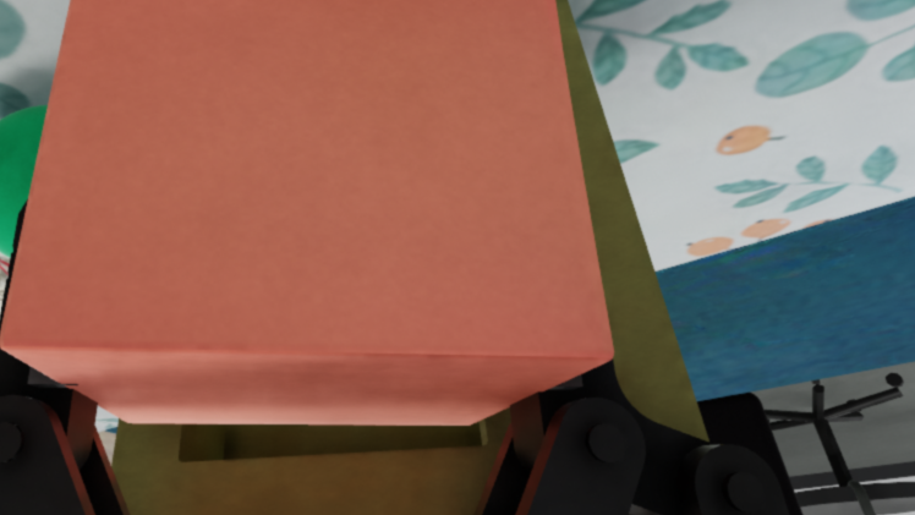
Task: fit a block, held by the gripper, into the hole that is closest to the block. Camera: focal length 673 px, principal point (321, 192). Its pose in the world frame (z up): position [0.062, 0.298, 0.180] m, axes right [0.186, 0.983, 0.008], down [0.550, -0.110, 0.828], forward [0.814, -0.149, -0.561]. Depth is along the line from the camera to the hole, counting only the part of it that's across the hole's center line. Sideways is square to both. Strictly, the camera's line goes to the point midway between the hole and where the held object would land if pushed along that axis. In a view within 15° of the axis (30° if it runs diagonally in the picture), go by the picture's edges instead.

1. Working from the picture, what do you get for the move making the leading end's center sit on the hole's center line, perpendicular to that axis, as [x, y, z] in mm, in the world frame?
[0.0, 0.3, 0.1]
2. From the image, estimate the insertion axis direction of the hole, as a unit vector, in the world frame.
[1.00, 0.00, 0.00]
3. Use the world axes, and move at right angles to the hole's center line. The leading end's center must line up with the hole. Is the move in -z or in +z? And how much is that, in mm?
0 mm
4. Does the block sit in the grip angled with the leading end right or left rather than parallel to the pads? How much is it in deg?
left, 1°
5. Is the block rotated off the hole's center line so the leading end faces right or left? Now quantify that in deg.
left, 10°
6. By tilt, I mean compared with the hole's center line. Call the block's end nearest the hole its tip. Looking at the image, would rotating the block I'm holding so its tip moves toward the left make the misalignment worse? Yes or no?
Yes
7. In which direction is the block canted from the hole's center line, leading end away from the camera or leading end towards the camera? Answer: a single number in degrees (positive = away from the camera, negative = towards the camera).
+14
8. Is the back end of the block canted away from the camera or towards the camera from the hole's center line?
towards
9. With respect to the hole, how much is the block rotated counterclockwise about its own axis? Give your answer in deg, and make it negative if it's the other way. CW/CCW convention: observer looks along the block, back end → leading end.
-1
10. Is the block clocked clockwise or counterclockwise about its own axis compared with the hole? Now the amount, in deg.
clockwise, 1°
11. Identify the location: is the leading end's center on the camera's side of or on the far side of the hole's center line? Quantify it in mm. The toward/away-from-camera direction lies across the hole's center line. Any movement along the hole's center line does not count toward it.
0 mm
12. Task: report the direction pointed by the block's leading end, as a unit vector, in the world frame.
[0.95, -0.26, -0.15]
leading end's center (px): (303, 267)
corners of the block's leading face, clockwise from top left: (159, 132), (445, 142), (472, 426), (124, 423)
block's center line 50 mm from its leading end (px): (319, 164)
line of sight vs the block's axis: 19°
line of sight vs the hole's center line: 26°
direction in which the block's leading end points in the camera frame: [-0.08, 0.43, 0.90]
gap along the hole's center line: 27 mm
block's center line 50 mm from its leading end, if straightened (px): (240, 128)
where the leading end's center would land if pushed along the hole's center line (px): (324, 315)
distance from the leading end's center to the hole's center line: 0 mm
